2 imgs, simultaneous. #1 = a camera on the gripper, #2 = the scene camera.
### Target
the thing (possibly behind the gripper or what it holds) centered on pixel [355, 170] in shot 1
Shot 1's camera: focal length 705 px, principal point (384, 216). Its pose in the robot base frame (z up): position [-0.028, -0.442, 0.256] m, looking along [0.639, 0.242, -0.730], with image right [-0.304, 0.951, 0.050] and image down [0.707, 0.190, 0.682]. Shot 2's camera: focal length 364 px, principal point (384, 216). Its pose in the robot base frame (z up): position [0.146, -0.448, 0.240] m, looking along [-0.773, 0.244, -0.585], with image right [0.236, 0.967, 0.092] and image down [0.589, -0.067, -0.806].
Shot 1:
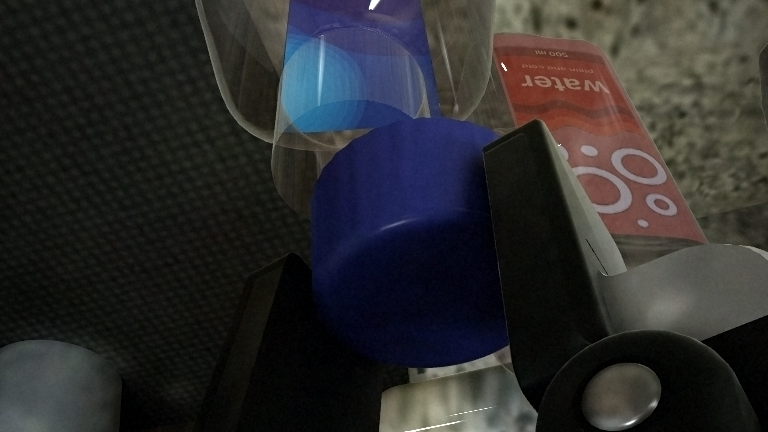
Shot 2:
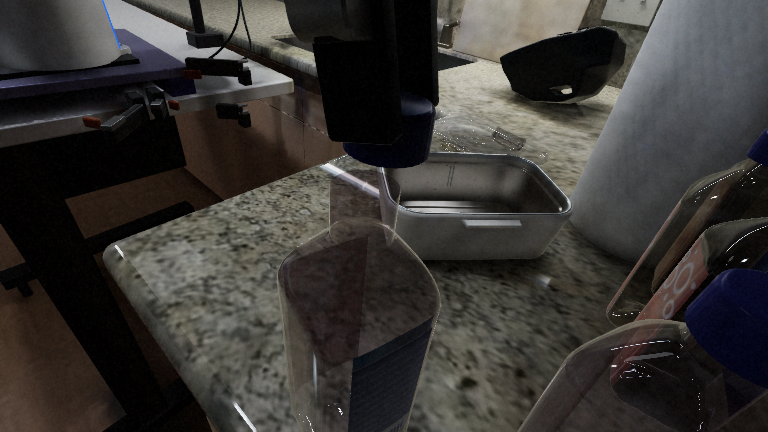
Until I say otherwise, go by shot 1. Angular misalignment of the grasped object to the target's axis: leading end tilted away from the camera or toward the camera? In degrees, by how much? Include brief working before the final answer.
If it were straight, the grasped object would be seen about 43° from end-on
It's seen about 43° from end-on
Its rear end leans 43 - 43 = 0°
=> 0°

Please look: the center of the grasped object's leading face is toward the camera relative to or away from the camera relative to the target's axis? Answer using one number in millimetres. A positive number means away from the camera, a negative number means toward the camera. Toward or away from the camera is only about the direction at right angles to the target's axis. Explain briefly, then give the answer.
Shot 1: leading end at (422, 208), target at (355, 170)
Shot 2: leading end at (386, 147), target at (365, 187)
Let g be the gap along the axis, d the offset away from shot 1's camera, and s the offset to the right in shot 1
s ≈ 9.3 mm
In shot 1 it looks 5.6 mm out along the axis: 0.63 g + 0.77 d - 0.05 s = 5.6
In shot 2 it looks 14.6 mm out along the axis: 0.85 g - 0.43 d + 0.3 s = 14.6
Solving: g = 12.6 mm, d = -2.5 mm
=> -2.5

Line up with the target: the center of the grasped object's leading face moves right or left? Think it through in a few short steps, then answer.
Leading end at (422, 208), target at (355, 170)
Gap along the axis ≈ 12.6 mm
Pushed straight on, it lands at (415, 152)
Its miss has a component of 61.0 px right
Scale that way ≈ 6.54 px/mm
Offset = 61.0 / 6.54 = 9.3 mm
=> Left
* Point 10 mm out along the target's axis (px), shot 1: (356, 214)
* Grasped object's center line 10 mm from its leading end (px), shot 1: (430, 261)
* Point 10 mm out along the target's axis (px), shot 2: (367, 162)
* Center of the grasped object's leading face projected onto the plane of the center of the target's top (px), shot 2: (382, 178)

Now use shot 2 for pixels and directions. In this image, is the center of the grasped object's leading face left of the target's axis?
No

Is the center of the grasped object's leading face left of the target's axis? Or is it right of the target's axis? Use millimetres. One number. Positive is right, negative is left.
+6.0

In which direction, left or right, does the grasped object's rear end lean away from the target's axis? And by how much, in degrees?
1° right
